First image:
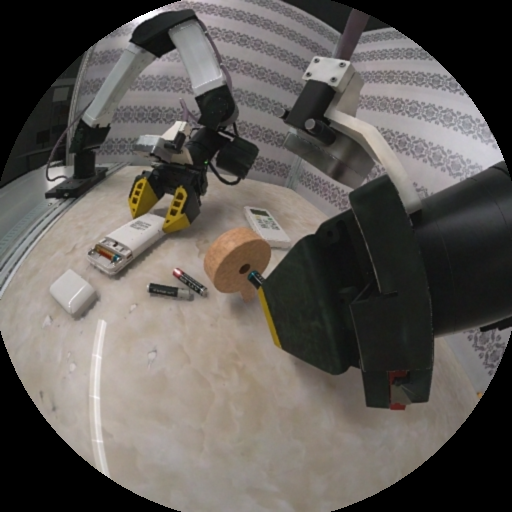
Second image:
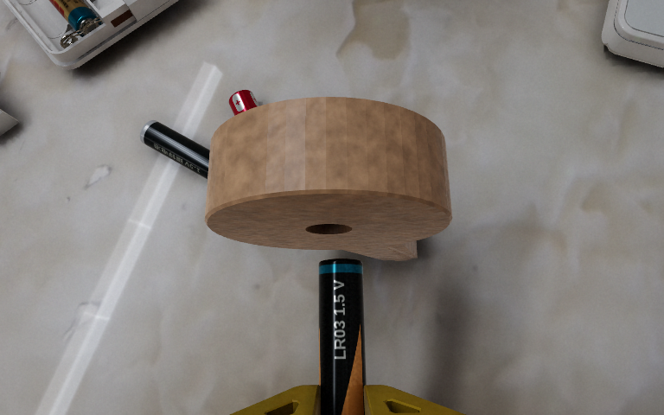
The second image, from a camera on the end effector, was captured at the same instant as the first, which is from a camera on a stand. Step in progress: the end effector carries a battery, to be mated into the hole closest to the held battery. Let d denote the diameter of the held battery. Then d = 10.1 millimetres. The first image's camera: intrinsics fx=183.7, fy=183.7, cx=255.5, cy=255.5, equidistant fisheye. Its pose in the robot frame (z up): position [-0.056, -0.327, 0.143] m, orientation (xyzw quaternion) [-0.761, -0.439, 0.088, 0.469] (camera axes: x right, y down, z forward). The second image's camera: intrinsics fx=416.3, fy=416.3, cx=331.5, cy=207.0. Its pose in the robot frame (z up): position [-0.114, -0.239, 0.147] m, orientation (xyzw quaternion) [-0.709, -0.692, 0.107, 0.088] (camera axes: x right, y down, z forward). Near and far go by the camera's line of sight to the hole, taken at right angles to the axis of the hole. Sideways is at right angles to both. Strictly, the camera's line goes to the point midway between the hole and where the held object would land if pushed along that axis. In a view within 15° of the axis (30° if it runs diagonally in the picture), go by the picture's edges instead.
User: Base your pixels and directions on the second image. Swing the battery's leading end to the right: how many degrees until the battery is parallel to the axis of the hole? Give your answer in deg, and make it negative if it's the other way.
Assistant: +0.1

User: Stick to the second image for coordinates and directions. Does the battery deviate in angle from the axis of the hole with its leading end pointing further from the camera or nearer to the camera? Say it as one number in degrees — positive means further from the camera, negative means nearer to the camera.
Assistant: -0.3
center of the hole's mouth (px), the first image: (244, 268)
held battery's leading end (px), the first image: (252, 274)
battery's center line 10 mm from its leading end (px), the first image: (259, 283)
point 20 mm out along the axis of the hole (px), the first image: (259, 285)
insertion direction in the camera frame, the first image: [-0.59, -0.59, 0.55]
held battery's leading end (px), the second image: (340, 259)
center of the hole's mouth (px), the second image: (328, 229)
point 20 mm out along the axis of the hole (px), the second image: (329, 318)
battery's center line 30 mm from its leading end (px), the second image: (342, 402)
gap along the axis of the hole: 7.0 mm
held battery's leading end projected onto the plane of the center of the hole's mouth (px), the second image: (340, 230)
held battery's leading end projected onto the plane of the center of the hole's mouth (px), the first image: (247, 269)
